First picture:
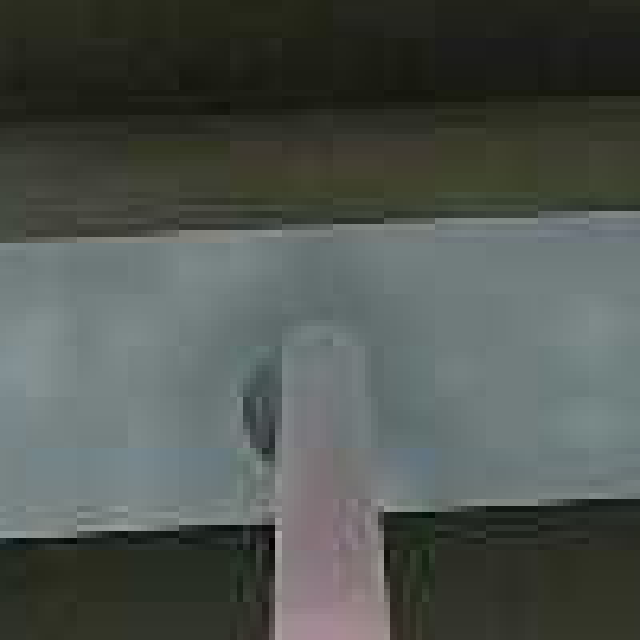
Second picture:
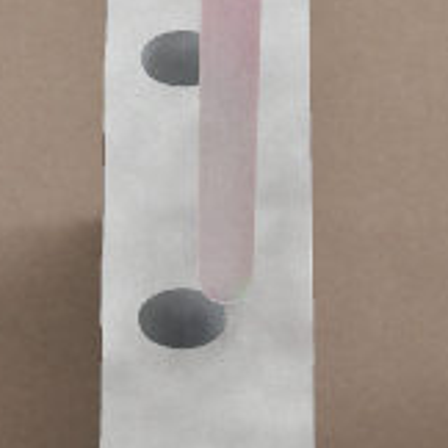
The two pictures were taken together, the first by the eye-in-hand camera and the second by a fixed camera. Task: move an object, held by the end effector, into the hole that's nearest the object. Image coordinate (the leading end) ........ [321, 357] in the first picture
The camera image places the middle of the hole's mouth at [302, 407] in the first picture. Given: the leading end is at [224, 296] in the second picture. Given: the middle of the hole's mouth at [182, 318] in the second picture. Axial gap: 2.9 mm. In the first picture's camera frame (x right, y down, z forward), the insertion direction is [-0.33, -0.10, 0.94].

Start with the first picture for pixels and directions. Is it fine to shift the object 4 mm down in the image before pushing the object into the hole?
No. Swing the object's tail end 14 degrees right, pivoting on its leading end. Then make that move, and push it straight in.
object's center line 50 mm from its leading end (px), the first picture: [328, 533]
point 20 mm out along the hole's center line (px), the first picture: [389, 477]
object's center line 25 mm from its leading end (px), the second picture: [230, 35]
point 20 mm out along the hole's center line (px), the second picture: [181, 144]
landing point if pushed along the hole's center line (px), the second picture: [224, 321]
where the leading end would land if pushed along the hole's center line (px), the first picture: [309, 348]
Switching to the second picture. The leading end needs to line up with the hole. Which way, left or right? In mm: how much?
left, 4 mm
